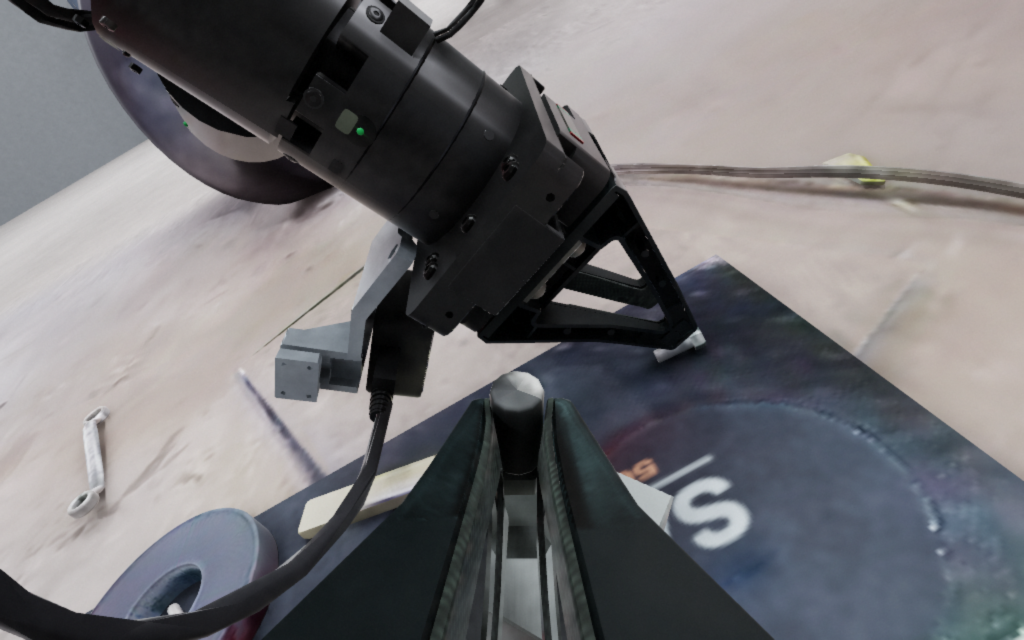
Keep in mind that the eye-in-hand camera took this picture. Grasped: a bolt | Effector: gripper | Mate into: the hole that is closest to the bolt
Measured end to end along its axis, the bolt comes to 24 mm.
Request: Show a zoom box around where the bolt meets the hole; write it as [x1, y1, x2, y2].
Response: [360, 350, 630, 620]
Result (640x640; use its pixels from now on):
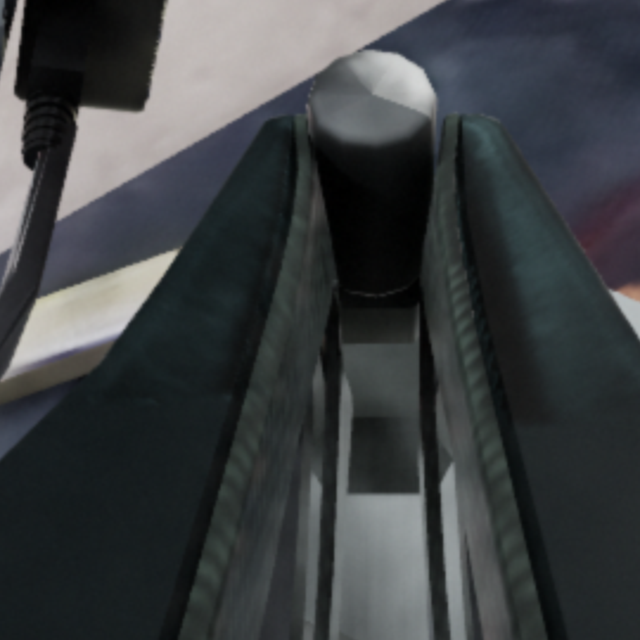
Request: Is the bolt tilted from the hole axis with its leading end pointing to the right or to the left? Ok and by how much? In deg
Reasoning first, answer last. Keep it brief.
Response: Leading end at (374, 294)
20 mm back along its center line: (374, 130)
If it were straight, that would be at (369, 128)
The difference has a component of 5.6 px to the right
At about 14.17 px/mm, that's 5.6 / 14.17 = 0.4 mm
Its tail end leans asin(0.4 / 20) = 1° that way, so its leading end points to the left
Answer: Left, 1°
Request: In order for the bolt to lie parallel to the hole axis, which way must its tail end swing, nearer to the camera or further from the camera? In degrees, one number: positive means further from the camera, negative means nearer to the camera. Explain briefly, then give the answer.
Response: Leading end at (374, 294)
20 mm back along its center line: (374, 130)
If it were straight, that would be at (369, 128)
The difference has a component of 2.4 px nearer to the camera
At about 10.8 px/mm, that's 2.4 / 10.8 = 0.2 mm
Its tail end leans asin(0.2 / 20) = 1° that way, so its leading end points further from the camera
Answer: 1
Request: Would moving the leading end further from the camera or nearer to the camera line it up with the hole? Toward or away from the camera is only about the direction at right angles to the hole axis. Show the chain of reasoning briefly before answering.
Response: Leading end at (374, 294), hole at (377, 410)
Gap along the axis ≈ 14.9 mm
Pushed straight in, it lands at (377, 394)
Its miss has a component of 16.0 px further from the camera
Scale that way ≈ 10.53 px/mm
Offset = 16.0 / 10.53 = 1.5 mm
Answer: Nearer
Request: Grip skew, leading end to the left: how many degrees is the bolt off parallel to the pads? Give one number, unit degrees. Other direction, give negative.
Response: 2
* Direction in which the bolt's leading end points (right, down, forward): [0.00, 0.75, 0.66]
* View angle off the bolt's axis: 34°
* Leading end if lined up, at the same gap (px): (375, 310)
